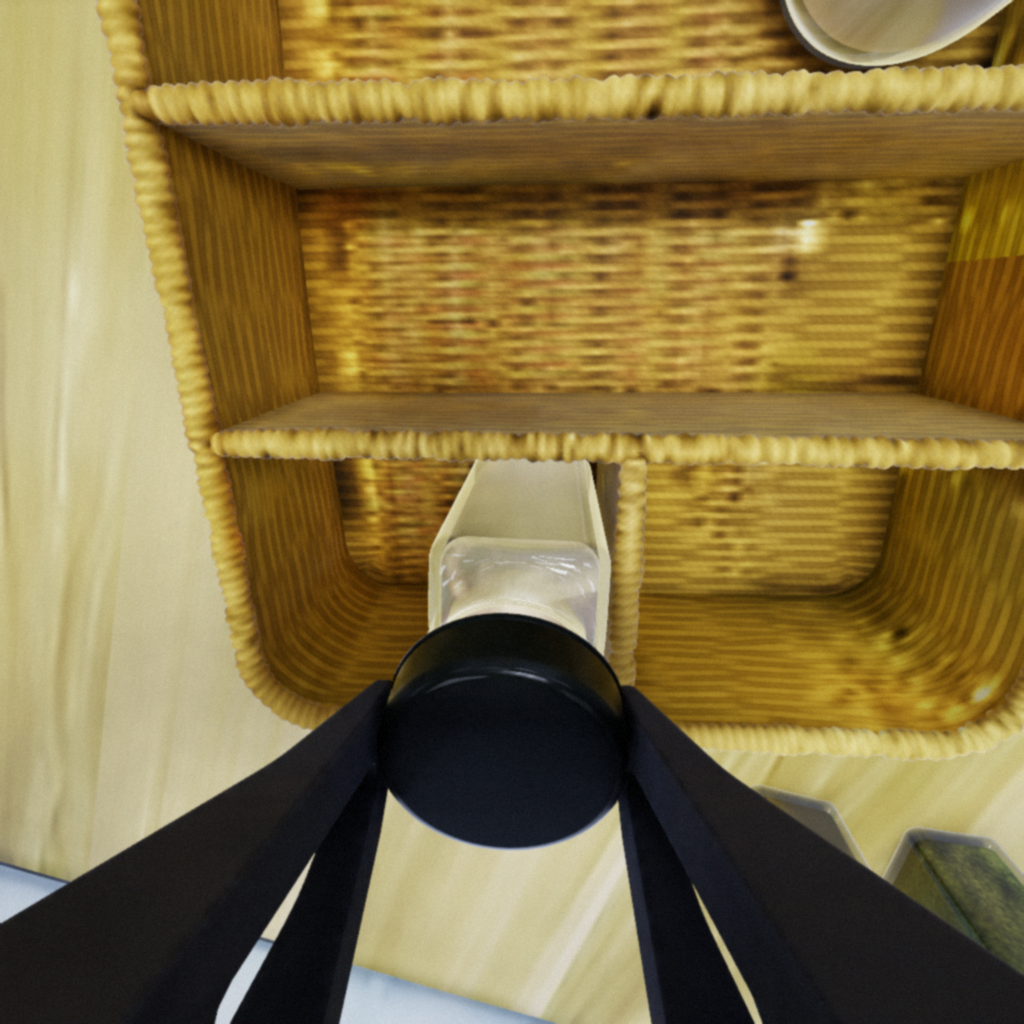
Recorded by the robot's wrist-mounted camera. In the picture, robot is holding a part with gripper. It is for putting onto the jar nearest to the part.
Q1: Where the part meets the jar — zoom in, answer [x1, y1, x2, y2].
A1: [340, 520, 660, 840]
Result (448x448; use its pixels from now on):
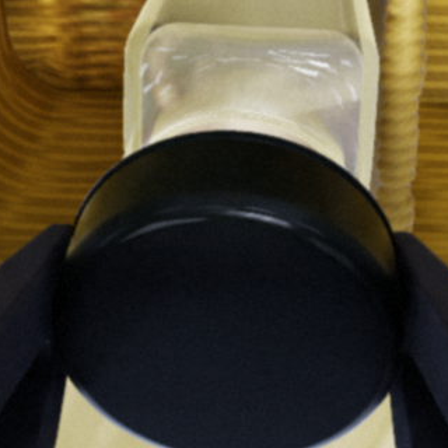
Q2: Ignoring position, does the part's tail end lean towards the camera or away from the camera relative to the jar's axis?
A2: away
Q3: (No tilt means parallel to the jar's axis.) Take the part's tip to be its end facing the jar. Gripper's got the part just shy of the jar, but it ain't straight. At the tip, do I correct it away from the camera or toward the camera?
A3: Away
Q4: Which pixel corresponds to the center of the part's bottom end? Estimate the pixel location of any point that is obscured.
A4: (233, 265)
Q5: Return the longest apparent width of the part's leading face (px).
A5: 328
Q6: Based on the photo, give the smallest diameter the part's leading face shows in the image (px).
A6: 251
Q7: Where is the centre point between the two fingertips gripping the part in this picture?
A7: (230, 263)
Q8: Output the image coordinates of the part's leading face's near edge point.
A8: (248, 129)
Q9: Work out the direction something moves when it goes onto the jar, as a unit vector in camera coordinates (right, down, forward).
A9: [0.06, -0.34, 0.94]
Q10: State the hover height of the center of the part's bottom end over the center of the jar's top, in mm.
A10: 9.6
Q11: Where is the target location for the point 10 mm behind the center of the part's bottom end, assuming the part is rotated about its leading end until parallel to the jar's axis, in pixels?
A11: (227, 320)
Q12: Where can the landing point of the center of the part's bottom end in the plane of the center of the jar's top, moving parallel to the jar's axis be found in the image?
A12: (238, 221)
